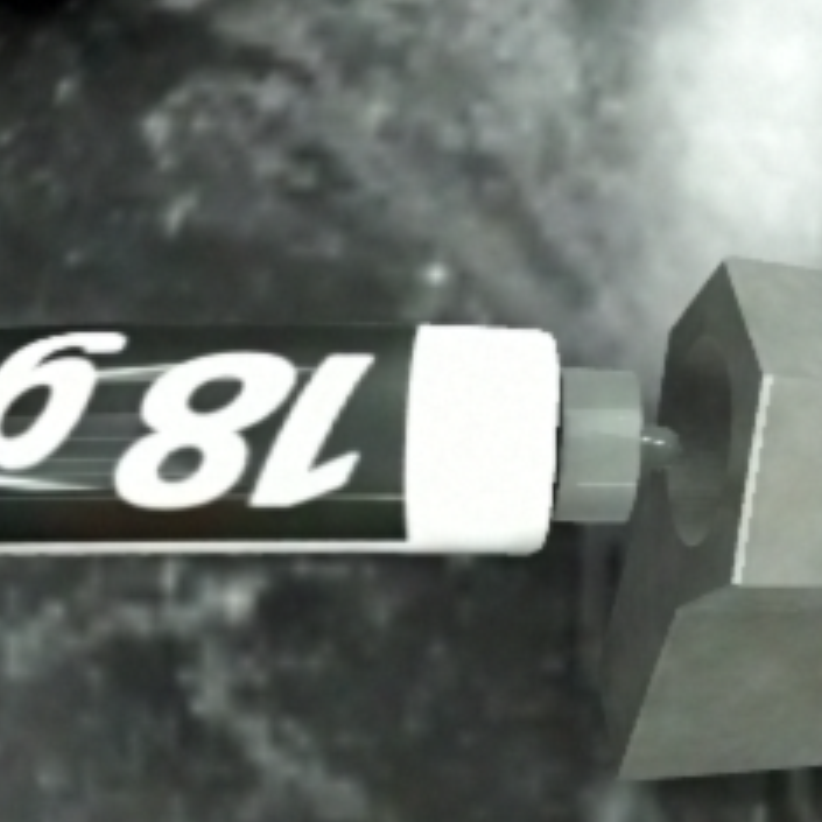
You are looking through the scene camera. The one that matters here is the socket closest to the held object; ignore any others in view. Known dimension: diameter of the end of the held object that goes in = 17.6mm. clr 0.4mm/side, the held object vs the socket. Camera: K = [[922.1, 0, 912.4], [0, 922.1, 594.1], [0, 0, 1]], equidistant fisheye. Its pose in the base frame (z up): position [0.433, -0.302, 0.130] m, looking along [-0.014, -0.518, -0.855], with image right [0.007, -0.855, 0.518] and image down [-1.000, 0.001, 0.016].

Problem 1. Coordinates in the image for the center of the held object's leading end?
[679, 448]

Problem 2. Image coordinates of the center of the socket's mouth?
[695, 440]

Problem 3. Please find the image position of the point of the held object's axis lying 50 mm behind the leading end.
[85, 440]

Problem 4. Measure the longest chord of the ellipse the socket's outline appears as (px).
211 px

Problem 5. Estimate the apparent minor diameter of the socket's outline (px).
63 px

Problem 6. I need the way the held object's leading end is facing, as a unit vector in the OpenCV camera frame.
[0.88, 0.00, 0.47]

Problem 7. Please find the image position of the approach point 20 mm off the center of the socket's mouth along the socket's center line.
[466, 428]

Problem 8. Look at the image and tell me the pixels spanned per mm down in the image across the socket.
11.5

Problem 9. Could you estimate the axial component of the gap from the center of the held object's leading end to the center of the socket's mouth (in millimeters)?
2.6 mm

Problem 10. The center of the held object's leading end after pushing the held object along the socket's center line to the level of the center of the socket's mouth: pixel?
[709, 450]

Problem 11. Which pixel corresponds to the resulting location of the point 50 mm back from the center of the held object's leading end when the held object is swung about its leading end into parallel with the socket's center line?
[74, 433]

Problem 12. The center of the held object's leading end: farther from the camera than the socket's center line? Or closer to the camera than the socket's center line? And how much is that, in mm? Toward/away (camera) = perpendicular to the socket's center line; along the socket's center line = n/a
Closer, 4.1 mm

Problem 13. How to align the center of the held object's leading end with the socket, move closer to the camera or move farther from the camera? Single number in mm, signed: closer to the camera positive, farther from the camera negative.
-4.1

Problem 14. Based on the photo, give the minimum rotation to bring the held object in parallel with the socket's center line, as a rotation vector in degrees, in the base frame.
[3, 0, 0]

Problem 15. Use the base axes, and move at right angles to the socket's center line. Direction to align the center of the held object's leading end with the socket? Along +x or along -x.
+x

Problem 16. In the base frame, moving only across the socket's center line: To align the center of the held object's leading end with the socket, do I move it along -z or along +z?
-z

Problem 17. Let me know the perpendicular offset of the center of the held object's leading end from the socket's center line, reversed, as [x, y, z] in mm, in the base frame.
[1.4, 0.0, -3.9]

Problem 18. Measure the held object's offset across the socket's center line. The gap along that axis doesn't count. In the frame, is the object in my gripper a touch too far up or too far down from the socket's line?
down

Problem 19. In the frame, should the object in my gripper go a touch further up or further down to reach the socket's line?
up

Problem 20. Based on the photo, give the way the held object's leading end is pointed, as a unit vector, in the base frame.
[0.00, -1.00, 0.05]

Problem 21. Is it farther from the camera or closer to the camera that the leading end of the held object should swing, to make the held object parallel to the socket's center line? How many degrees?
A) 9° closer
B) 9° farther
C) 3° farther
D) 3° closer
C
